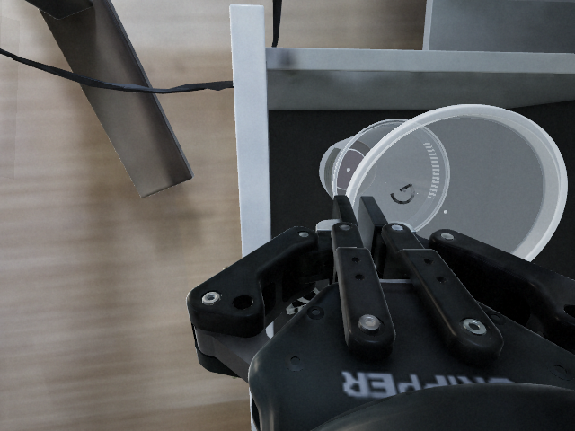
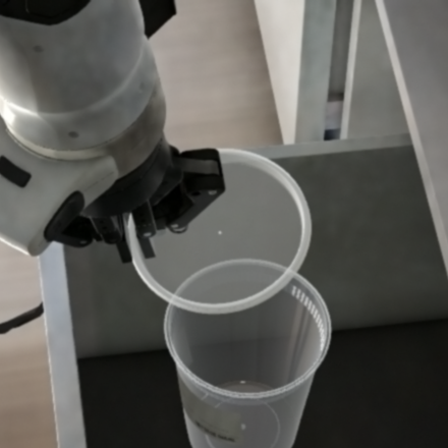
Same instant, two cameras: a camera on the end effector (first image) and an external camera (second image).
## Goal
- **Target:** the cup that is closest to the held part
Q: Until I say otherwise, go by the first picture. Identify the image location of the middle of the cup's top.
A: [392, 182]
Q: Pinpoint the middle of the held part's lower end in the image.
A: [445, 210]
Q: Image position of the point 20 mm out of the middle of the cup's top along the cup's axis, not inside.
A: [402, 185]
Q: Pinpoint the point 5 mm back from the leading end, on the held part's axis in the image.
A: [449, 214]
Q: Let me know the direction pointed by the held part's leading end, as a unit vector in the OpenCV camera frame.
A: [0.03, -0.40, 0.92]
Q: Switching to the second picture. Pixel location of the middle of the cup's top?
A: [247, 325]
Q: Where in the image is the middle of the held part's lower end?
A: [219, 232]
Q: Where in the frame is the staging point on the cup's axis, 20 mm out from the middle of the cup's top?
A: [248, 309]
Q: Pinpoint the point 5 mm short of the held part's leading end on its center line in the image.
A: [219, 229]
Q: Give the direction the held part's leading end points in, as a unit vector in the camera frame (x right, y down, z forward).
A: [0.08, 0.42, 0.91]
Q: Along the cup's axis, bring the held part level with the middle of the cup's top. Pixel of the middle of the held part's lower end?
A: [217, 330]
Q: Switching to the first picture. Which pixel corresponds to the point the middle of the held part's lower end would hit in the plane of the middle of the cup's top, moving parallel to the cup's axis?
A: [371, 184]
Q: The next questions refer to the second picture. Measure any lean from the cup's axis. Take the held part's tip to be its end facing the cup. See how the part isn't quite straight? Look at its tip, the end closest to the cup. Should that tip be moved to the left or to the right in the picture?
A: Left
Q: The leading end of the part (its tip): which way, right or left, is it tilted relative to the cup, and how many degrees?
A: Right, 7°
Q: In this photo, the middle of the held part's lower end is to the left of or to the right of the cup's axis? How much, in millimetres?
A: left, 20.8 mm
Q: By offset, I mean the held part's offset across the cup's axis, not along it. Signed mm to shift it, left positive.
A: -20.8 mm
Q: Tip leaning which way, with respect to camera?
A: Away from the camera.
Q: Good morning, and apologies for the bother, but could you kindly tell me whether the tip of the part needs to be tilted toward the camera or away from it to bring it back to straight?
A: Toward
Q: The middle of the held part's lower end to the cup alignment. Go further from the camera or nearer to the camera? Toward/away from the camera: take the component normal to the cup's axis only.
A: further
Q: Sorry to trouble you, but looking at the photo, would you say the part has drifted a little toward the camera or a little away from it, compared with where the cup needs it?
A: toward
